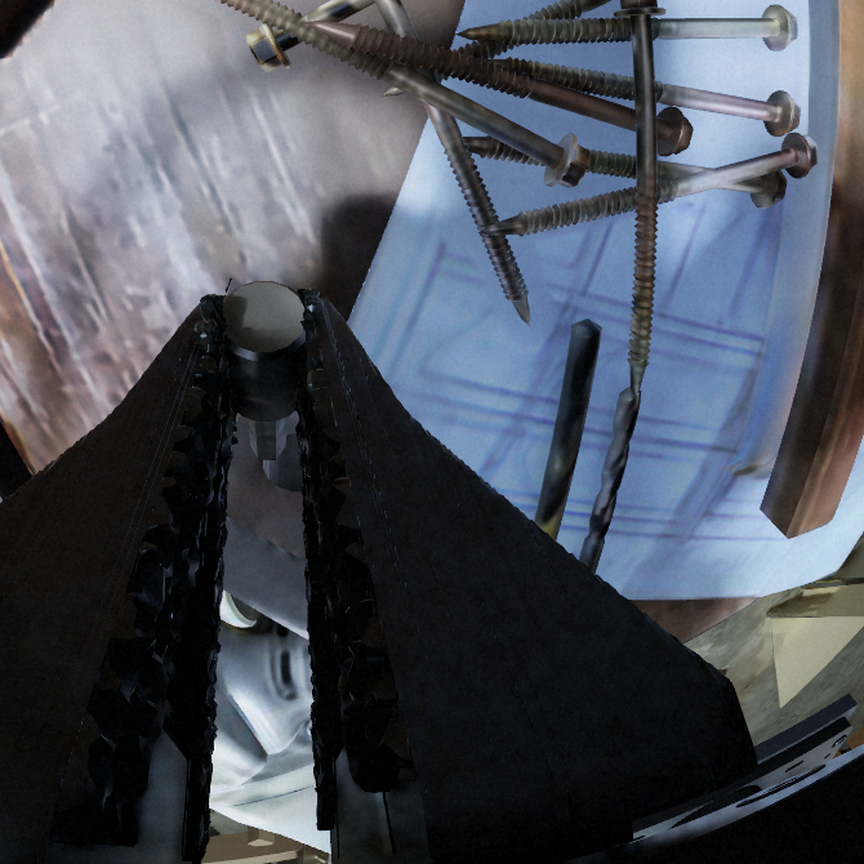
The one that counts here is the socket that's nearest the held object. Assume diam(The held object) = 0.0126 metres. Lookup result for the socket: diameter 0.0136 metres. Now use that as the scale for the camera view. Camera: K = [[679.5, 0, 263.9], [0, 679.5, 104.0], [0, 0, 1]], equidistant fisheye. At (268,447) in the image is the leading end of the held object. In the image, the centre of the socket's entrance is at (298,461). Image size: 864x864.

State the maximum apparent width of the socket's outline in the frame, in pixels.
72 px
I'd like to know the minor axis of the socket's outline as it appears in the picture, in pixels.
58 px
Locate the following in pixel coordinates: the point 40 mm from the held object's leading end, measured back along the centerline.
(264,342)
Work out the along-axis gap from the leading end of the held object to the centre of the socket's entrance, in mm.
2.7 mm
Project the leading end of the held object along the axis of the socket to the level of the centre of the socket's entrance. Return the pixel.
(268,455)
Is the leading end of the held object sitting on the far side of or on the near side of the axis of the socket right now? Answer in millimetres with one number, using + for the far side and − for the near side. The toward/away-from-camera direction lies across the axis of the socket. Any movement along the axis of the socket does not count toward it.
1.5
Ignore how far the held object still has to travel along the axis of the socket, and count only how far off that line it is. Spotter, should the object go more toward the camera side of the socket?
Yes
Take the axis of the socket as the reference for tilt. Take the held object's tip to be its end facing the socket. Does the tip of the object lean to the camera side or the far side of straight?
It leans to the far side, by 12°.
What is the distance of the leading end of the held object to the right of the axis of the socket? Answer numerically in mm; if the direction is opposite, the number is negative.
-5.7
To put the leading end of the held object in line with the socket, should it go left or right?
Right
